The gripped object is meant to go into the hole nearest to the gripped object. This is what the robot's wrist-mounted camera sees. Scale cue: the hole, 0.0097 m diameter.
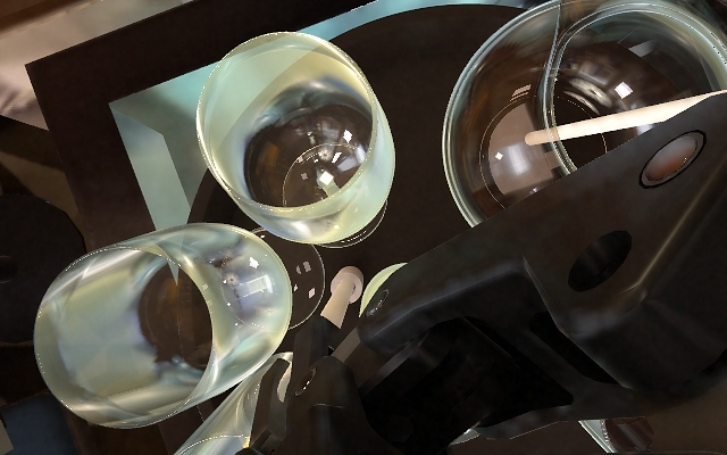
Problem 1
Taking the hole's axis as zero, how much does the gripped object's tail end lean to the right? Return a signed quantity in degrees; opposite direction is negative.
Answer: -1
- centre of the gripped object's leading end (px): [346, 285]
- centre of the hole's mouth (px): [346, 287]
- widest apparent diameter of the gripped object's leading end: 15 px
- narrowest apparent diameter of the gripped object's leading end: 15 px
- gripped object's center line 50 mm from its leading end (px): [341, 296]
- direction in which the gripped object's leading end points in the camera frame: [0.02, -0.01, 1.00]
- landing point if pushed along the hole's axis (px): [347, 284]
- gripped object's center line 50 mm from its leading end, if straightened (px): [342, 295]
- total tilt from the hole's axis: 1°
